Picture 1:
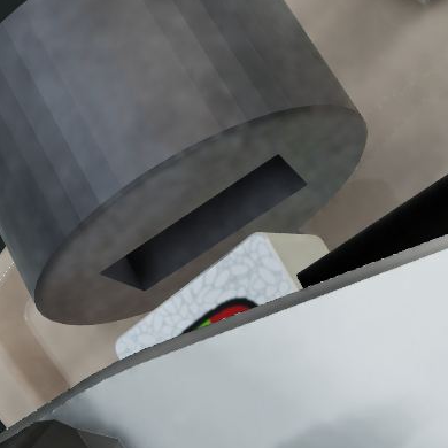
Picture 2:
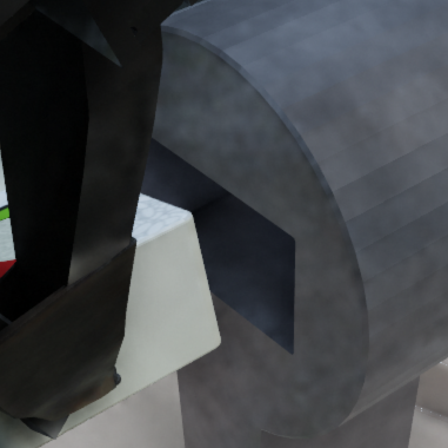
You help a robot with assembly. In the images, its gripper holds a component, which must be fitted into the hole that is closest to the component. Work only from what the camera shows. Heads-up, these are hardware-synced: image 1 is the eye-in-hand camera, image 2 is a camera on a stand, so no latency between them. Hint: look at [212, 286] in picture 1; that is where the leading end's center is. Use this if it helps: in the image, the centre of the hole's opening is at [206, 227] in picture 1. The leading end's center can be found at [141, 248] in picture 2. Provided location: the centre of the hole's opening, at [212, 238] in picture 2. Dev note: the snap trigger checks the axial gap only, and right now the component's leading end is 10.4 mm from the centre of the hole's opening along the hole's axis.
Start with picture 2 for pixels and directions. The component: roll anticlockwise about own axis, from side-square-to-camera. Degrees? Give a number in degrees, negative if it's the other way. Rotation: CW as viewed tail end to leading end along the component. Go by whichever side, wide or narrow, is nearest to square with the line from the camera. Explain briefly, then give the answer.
Across its leading end, its midline runs from [126, 185] to [156, 309]
Square to the camera, that would run from [110, 186] to [172, 310]
So it's rolled about 27° clockwise
Answer: -27
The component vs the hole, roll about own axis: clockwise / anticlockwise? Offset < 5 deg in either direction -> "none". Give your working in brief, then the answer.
Across its leading end, its midline runs from [126, 185] to [156, 309]
Matched to the hole, that would run from [138, 192] to [145, 302]
So it's rolled about 16° anticlockwise
Answer: anticlockwise
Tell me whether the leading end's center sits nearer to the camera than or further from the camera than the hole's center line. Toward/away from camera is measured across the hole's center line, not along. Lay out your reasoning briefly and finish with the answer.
Picture 2: leading end at [141, 248], hole at [212, 238]
Picture 1: leading end at [212, 286], hole at [206, 227]
Let g be the gap along the axis, d the offset away from picture 2's camera, and s the offset downward in picture 2
s ≈ -3.4 mm
In picture 2 it looks 10.3 mm out along the axis: 0.87 g + 0.49 d = 10.3
In picture 1 it looks -4.3 mm across the axis (right is positive): -0.59 d + 0.81 s = -4.3
Solving: g = 10.4 mm, d = 2.6 mm
Answer: further
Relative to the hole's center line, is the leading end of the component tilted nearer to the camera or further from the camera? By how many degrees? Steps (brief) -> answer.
If it were straight, the component would be seen about 63° from end-on
It's seen about 64° from end-on
Its tail end leans 64 - 63 = 1° further from the camera, so its leading end points nearer to the camera
Answer: nearer, 1 deg
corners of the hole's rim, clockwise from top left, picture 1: [98, 273], [278, 153], [307, 184], [144, 291]
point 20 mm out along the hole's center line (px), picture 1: [259, 318]
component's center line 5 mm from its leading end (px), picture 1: [225, 309]
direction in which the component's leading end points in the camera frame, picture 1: [-0.46, -0.83, 0.32]
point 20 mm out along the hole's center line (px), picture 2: [106, 291]
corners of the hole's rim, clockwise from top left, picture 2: [135, 125], [295, 238], [293, 356], [141, 237]
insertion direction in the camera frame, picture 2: [0.75, -0.35, 0.56]
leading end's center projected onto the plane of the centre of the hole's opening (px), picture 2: [195, 221]
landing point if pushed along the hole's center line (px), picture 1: [186, 239]
